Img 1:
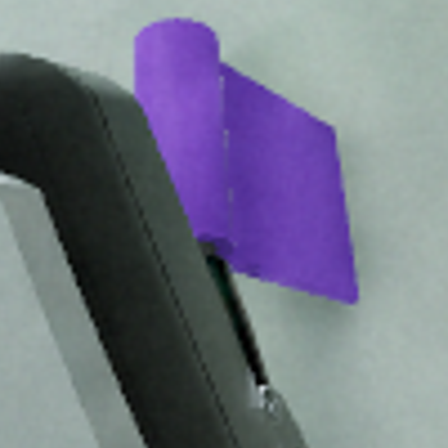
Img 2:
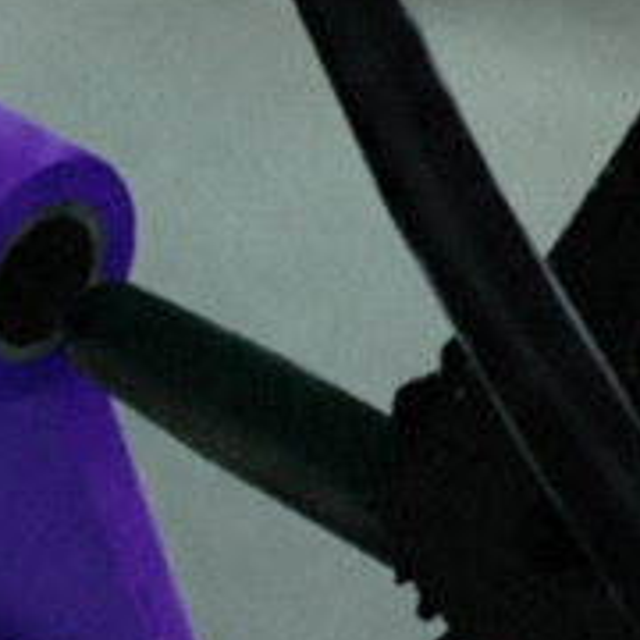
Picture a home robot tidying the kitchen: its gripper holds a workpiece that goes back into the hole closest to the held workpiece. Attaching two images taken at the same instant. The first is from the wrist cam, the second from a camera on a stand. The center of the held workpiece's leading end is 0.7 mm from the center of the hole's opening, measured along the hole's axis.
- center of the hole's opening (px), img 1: (186, 251)
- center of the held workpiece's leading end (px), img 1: (206, 257)
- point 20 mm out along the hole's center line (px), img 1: (190, 341)
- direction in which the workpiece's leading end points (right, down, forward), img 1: [-0.28, -0.88, 0.39]
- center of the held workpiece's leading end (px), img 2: (76, 311)
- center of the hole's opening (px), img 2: (42, 281)
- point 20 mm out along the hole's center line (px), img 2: (225, 386)
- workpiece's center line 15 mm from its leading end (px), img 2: (231, 399)
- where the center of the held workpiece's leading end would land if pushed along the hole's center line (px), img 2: (70, 307)
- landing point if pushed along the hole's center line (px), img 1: (206, 254)

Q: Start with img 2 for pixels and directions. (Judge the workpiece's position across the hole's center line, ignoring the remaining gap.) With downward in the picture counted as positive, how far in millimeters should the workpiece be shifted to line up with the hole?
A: -0.7 mm

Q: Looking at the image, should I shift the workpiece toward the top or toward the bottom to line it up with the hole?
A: Shift it toward the top of the image.

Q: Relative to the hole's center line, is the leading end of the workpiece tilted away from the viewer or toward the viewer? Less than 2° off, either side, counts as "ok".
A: toward

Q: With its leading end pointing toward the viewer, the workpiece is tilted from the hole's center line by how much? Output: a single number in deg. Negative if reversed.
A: 14

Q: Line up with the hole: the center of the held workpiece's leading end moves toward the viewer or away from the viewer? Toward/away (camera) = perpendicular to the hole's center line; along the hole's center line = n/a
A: toward

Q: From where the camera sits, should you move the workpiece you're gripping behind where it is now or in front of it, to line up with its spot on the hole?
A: In front

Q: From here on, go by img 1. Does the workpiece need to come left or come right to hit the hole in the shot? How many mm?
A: Left, 4.3 mm

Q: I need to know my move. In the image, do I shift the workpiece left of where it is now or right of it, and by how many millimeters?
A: Left of it, 4.3 mm
